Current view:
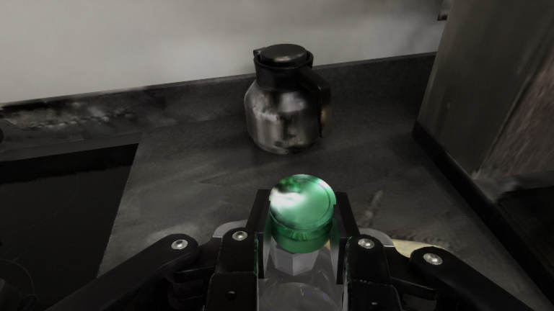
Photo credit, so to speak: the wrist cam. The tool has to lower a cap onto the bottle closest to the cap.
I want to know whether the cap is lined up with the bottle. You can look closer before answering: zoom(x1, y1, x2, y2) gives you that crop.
zoom(240, 180, 350, 290)
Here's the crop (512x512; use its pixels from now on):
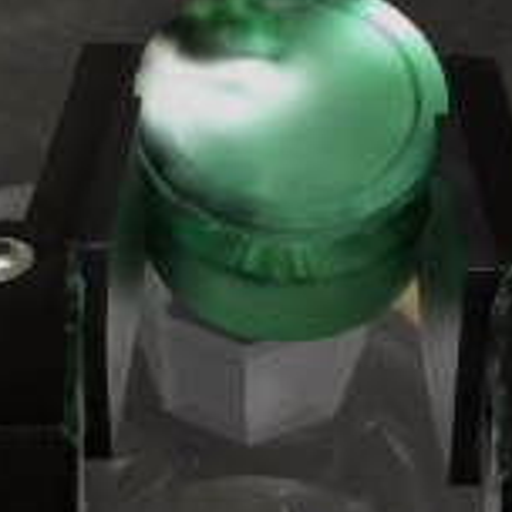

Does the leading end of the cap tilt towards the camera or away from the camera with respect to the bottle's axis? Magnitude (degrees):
Away, 6.3°

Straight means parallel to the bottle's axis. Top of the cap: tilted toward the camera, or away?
Toward

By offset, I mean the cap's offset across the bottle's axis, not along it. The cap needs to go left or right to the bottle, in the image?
Left

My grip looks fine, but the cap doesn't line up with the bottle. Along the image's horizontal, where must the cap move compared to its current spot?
To the left of it.

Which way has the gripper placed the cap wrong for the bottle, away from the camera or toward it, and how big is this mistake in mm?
Away from the camera, 2.3 mm.

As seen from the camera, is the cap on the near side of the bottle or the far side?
far

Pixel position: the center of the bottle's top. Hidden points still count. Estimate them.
(249, 251)

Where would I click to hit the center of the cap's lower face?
(283, 205)

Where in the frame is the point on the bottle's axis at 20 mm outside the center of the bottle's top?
(247, 124)

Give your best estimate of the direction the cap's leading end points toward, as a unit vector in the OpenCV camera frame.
[0.04, 0.71, 0.71]

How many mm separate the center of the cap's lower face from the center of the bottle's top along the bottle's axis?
4.9 mm

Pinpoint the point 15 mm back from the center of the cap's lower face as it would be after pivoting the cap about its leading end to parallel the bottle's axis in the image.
(284, 107)

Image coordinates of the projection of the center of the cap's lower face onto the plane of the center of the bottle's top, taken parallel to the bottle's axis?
(283, 234)

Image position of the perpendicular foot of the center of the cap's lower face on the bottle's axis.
(248, 222)

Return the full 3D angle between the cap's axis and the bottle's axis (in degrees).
6.3°
